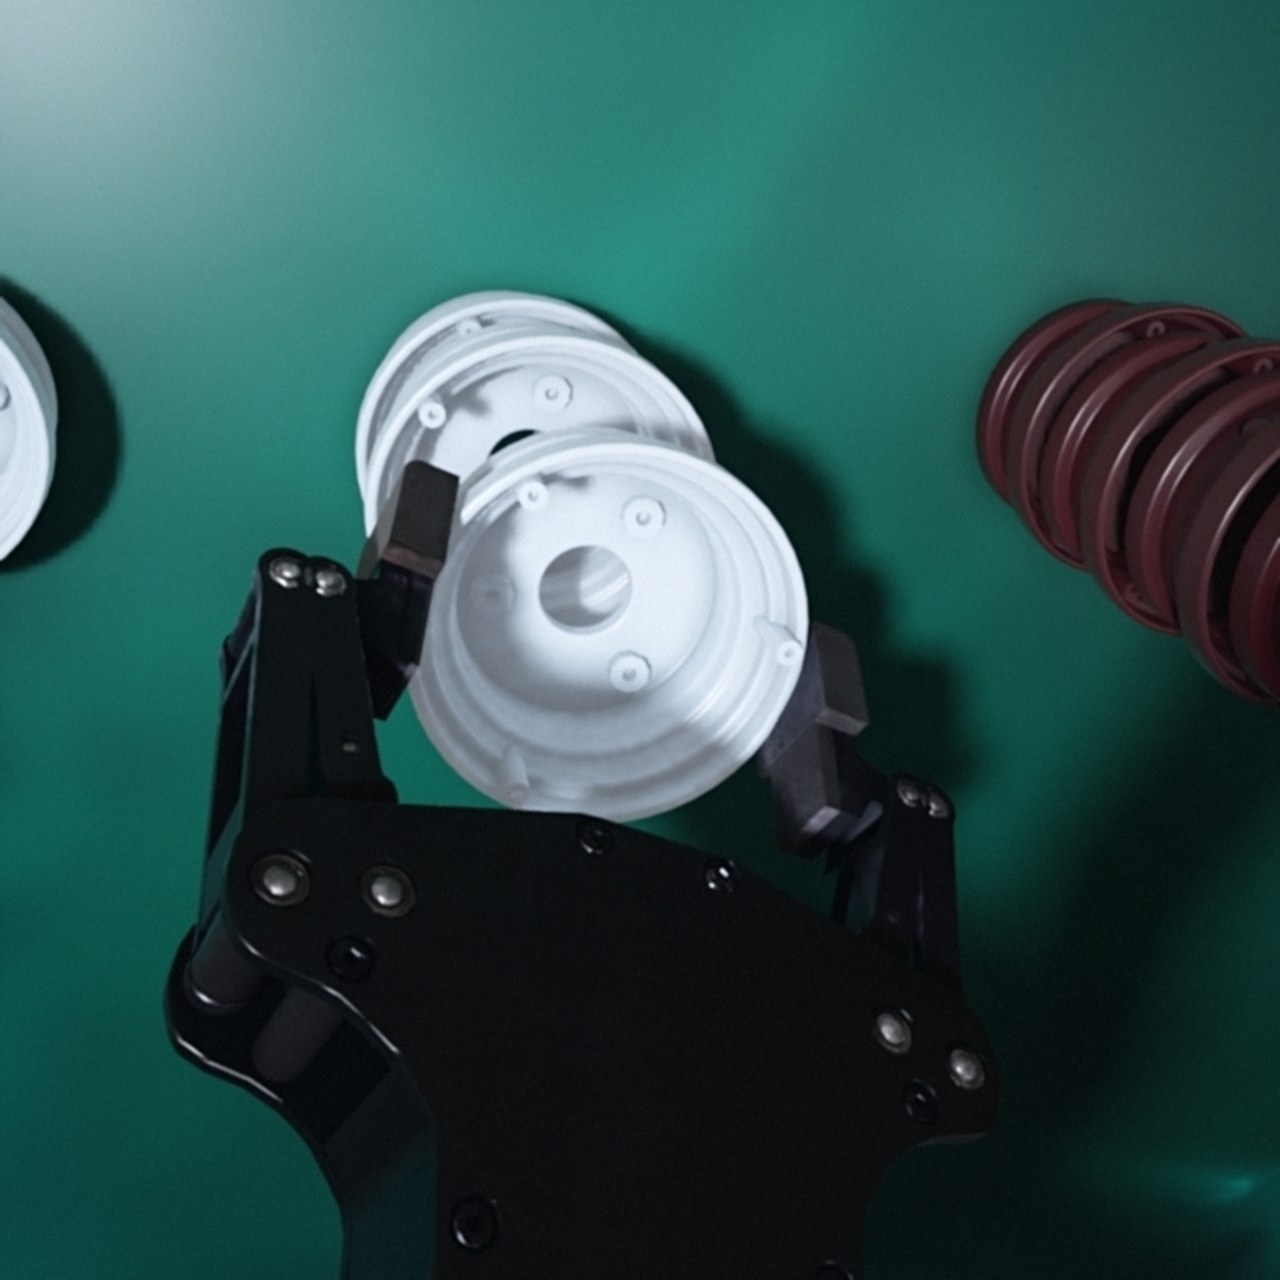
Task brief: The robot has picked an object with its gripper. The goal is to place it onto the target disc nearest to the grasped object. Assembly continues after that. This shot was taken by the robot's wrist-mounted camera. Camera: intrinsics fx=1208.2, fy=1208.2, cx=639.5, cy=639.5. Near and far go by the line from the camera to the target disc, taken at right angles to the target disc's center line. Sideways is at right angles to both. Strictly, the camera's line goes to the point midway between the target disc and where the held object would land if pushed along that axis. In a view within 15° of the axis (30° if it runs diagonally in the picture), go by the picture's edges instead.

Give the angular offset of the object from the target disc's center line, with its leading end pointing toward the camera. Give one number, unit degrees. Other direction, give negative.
-5

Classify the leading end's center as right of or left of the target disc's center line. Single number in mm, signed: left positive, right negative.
0

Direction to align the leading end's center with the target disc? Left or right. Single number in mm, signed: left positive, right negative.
0

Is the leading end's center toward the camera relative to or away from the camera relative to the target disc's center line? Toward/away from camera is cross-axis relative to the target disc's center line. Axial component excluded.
Away
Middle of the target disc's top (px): [548, 516]
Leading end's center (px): [582, 584]
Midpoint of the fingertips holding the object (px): [618, 604]
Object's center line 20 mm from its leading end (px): [603, 627]
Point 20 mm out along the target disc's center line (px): [570, 562]
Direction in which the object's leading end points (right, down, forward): [-0.20, -0.37, 0.91]
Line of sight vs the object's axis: 21 degrees

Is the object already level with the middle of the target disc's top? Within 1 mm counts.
No
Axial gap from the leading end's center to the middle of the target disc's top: 7 mm
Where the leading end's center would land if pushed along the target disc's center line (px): [574, 566]
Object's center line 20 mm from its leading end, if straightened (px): [607, 636]
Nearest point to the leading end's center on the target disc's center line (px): [556, 532]
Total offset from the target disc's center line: 10 mm
